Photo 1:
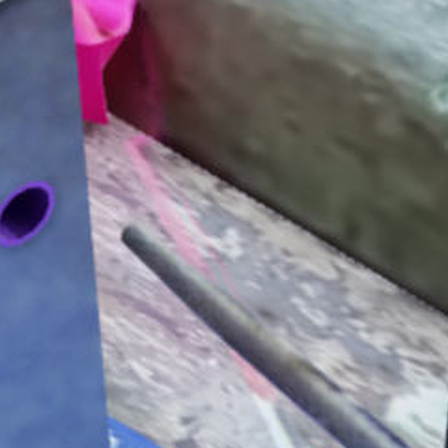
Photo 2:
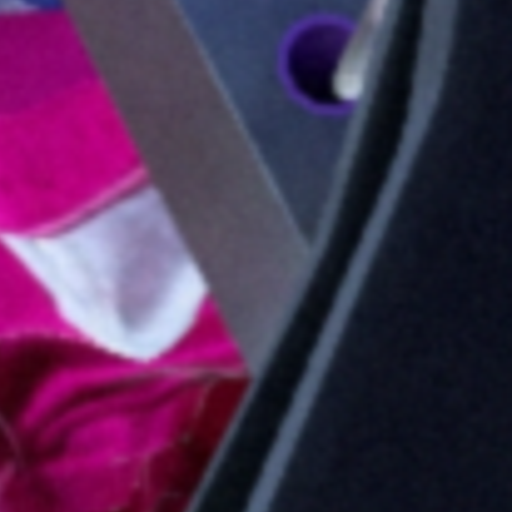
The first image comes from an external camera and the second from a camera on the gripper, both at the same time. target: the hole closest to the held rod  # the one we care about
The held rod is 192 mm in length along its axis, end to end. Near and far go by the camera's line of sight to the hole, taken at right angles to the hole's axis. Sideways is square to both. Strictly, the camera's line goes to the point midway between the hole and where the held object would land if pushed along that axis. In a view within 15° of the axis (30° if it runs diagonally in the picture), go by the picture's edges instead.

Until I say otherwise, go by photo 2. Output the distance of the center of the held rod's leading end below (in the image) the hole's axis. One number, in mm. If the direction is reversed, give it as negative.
7.1
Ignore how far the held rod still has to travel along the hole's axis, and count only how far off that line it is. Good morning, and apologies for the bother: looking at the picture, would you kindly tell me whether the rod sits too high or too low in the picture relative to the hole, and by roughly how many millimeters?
Too low, by 7.1 mm
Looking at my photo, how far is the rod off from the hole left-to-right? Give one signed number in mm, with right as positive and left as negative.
-1.7 mm
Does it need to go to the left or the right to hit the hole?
right
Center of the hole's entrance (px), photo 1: (23, 213)
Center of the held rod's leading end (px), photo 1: (125, 229)
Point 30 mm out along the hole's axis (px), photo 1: (183, 359)
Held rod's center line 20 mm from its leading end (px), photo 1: (242, 330)
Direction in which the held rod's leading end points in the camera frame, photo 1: [-0.52, -0.50, 0.69]
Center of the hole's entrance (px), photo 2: (329, 63)
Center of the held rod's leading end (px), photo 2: (346, 86)
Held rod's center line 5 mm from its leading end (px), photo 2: (358, 67)
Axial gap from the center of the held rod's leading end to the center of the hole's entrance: 14.4 mm
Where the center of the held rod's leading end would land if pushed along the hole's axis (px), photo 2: (312, 137)
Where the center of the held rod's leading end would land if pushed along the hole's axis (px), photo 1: (51, 165)
